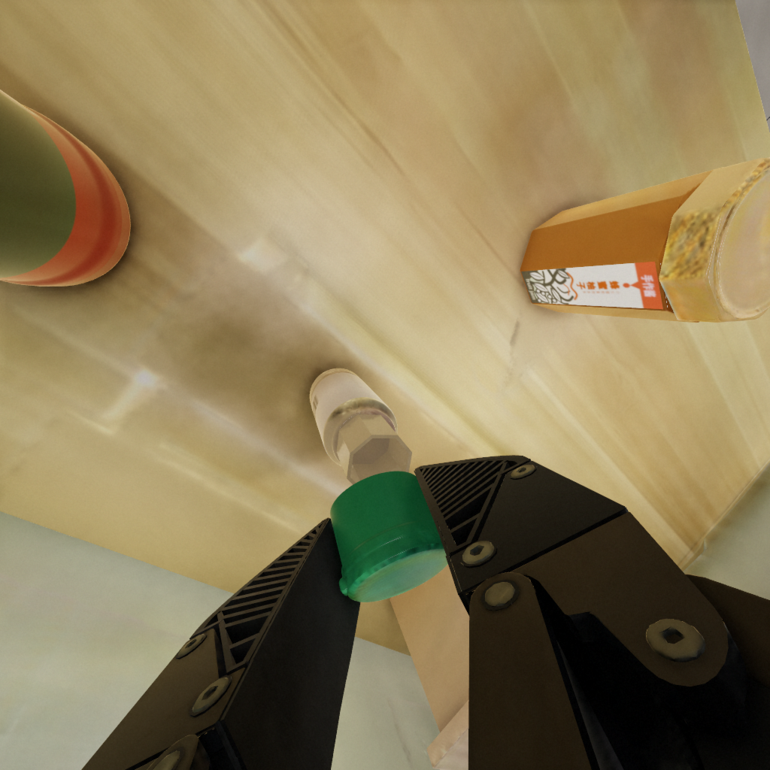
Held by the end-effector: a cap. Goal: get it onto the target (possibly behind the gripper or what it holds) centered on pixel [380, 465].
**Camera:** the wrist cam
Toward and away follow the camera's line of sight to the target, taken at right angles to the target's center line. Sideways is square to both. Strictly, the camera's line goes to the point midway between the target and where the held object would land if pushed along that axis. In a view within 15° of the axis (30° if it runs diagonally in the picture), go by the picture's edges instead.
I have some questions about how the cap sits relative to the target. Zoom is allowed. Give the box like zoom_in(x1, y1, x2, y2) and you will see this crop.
zoom_in(260, 410, 470, 620)
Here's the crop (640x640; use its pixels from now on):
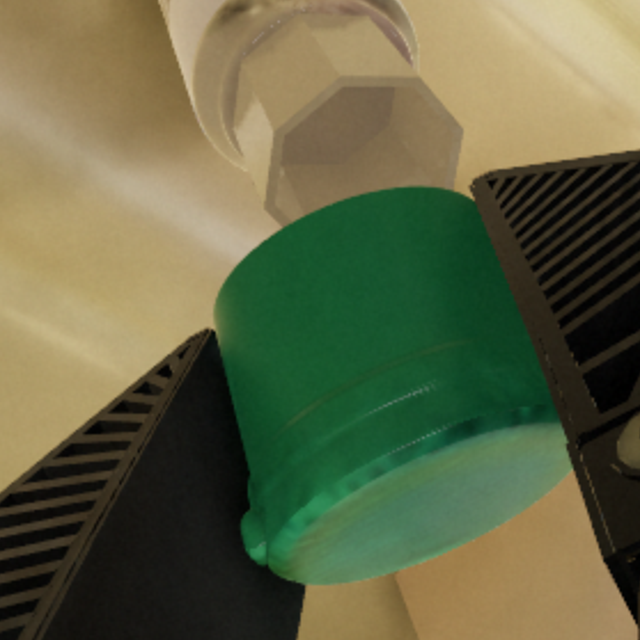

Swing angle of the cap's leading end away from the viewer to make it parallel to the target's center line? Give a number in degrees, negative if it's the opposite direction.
24

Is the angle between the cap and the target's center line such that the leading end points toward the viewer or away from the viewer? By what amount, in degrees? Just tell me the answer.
Toward, 24°

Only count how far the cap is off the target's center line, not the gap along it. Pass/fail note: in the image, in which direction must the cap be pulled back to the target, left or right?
Right

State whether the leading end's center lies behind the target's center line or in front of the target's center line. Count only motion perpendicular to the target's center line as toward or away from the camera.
Behind

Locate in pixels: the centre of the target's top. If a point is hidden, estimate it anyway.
(366, 168)

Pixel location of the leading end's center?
(354, 274)

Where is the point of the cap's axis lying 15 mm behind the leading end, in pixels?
(399, 398)

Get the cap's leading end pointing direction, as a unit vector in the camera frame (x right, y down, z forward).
[-0.33, -0.63, 0.70]

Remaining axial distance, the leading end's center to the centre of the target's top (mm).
15 mm

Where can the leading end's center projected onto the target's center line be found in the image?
(405, 233)

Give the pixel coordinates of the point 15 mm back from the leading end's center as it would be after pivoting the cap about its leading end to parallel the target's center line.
(396, 359)

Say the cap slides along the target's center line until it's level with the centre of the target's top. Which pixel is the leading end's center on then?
(320, 204)
